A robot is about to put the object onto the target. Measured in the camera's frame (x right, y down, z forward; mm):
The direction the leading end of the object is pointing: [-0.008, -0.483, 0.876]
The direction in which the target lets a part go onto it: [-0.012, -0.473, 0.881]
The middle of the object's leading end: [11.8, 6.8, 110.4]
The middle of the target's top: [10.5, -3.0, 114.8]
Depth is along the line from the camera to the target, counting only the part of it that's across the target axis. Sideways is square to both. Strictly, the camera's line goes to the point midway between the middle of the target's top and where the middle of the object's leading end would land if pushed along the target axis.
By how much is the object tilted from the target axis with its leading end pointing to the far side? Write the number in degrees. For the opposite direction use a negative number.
-1

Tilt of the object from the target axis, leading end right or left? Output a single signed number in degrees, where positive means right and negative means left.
0

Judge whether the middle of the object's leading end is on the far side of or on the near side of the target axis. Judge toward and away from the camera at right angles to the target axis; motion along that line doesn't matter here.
far side
